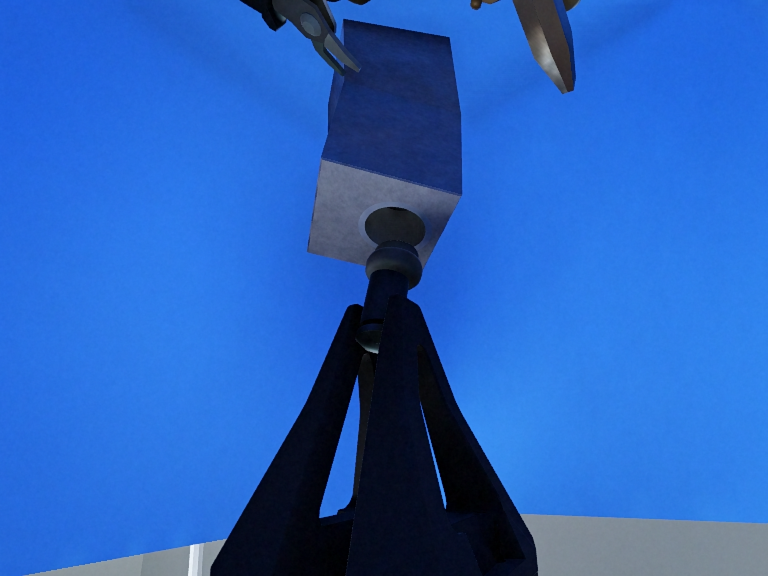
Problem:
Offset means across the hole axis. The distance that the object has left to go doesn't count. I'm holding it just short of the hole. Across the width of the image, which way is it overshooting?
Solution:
To the right.

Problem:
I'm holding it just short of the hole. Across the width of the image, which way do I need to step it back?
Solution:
To the left.

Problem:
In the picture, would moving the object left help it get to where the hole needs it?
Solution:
Yes

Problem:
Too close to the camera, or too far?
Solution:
Too far.
